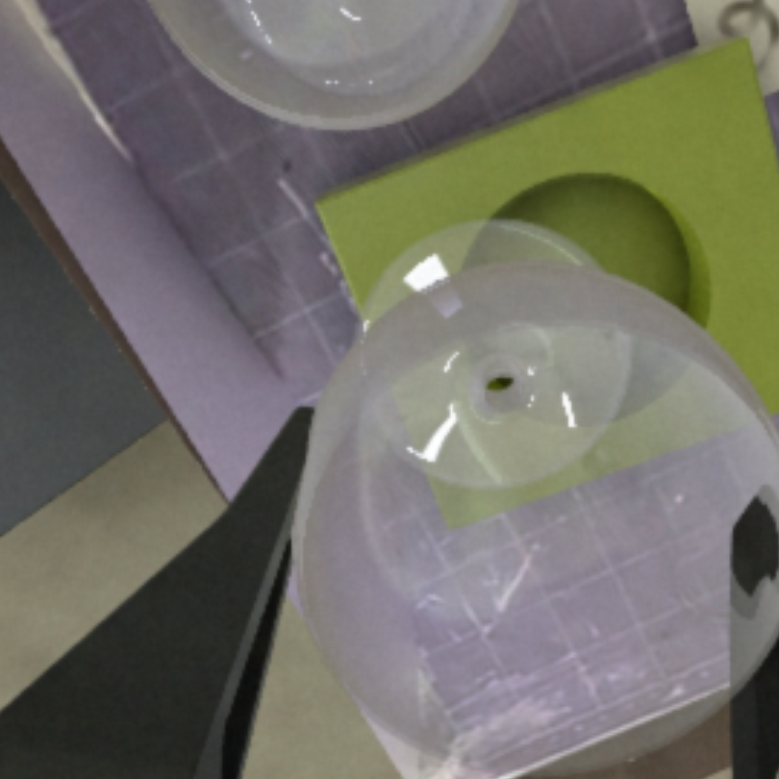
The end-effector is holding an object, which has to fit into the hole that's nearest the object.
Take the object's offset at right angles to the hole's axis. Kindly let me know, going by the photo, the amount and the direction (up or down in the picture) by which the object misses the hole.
Down, 3.0 mm

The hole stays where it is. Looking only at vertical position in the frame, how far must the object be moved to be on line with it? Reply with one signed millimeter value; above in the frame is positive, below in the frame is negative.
+3.0 mm

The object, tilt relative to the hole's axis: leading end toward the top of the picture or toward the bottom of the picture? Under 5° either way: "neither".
neither

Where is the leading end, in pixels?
(492, 359)

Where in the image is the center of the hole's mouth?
(583, 305)

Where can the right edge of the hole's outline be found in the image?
(710, 304)

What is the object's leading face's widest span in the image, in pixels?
280 px

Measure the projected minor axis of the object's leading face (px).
267 px

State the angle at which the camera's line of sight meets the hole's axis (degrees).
16°

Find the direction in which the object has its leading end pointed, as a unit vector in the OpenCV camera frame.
[-0.06, -0.36, 0.93]

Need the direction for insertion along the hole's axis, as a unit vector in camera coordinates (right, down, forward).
[-0.06, -0.34, 0.94]

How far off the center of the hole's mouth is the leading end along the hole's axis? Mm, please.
Hard to tell at this size: about 34 to 63 mm. A closer look would help.

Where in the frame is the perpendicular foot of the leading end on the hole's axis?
(614, 345)
